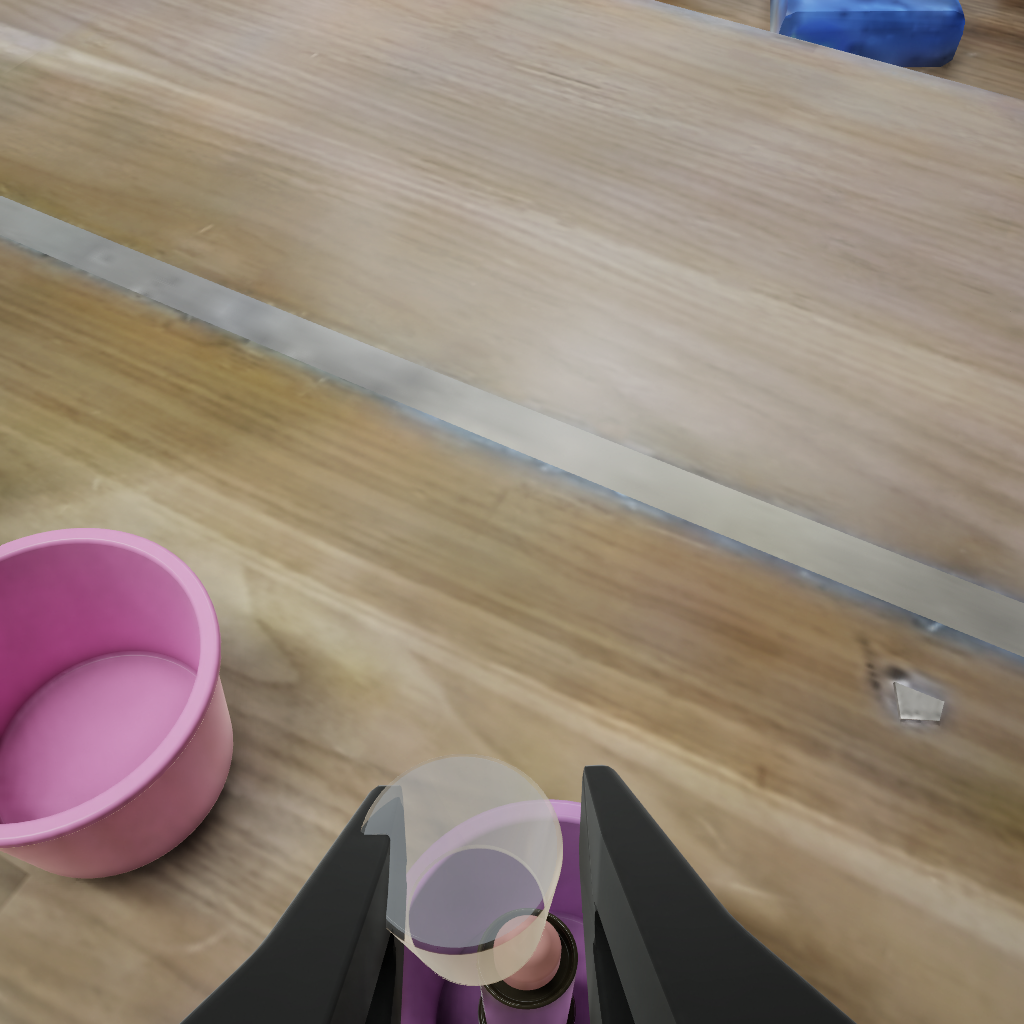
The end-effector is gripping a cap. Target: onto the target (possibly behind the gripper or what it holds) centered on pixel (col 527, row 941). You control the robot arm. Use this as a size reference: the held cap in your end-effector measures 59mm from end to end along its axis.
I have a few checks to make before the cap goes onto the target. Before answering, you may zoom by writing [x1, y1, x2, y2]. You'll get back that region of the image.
[400, 784, 640, 1024]
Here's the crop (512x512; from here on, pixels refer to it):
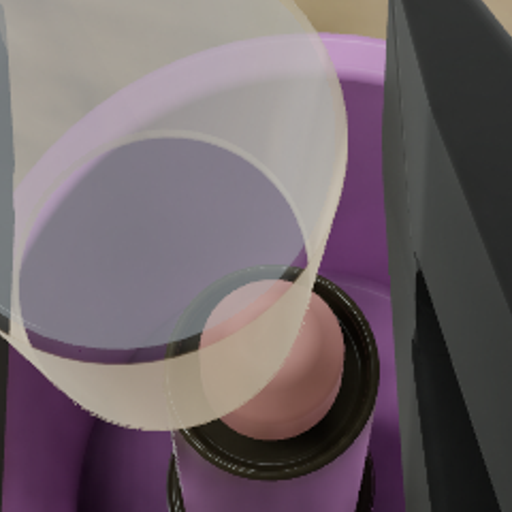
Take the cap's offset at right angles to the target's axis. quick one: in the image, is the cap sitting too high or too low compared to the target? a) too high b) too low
a
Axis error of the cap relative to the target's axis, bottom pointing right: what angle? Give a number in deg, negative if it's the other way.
-1
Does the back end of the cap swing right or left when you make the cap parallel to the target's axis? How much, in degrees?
1° left
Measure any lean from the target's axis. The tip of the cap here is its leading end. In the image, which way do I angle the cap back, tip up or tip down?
Tip down
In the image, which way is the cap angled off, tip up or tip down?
Tip up
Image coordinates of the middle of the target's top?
[271, 335]
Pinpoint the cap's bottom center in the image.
[164, 278]
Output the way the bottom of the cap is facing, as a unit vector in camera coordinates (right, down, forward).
[-0.02, 0.47, 0.88]
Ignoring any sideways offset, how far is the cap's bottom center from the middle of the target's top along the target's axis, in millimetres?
Hard to tell when looking along the axis: roughly 0 to 16 mm. A look from the side would help.
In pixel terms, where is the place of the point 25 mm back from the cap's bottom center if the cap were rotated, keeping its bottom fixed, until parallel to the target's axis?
[154, 166]
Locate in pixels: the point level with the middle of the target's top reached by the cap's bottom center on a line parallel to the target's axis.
[166, 300]
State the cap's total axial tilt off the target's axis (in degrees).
9
